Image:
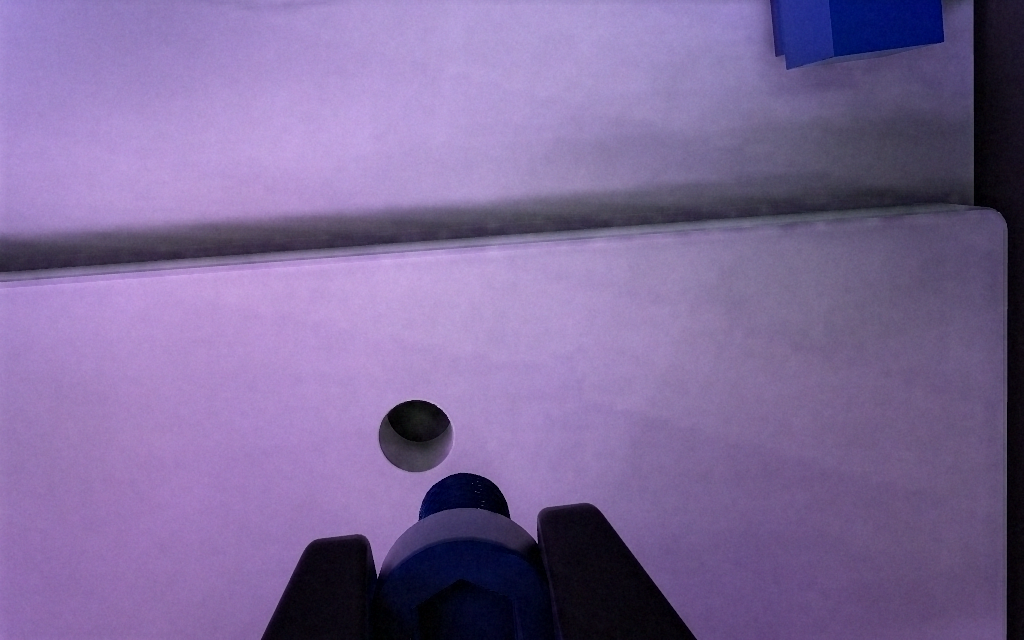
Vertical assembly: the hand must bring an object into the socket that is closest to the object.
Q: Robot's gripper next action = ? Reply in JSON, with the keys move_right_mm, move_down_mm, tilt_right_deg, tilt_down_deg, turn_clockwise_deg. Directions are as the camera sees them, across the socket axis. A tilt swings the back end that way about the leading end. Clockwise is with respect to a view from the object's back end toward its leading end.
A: {"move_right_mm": -5.5, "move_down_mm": 1.5, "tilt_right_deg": 1, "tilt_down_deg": 4, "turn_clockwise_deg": 0}
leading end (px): (464, 515)
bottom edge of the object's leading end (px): (464, 559)
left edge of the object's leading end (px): (419, 515)
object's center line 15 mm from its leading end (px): (463, 566)
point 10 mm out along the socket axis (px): (413, 459)
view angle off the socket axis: 15°
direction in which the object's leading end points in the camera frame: [-0.04, -0.08, 1.00]
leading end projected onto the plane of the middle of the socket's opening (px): (461, 423)
